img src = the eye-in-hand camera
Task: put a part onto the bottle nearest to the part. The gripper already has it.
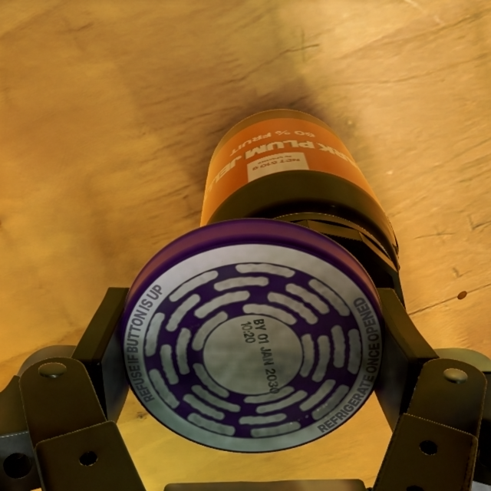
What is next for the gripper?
Move the part 15.6 mm right and 12.1 mm away from the camera. Then guide it straight on.
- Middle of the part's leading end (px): [252, 335]
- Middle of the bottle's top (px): [307, 319]
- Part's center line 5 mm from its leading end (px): [252, 347]
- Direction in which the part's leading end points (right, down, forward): [0.00, -0.45, 0.89]
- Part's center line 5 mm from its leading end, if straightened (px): [252, 347]
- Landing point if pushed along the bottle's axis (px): [250, 291]
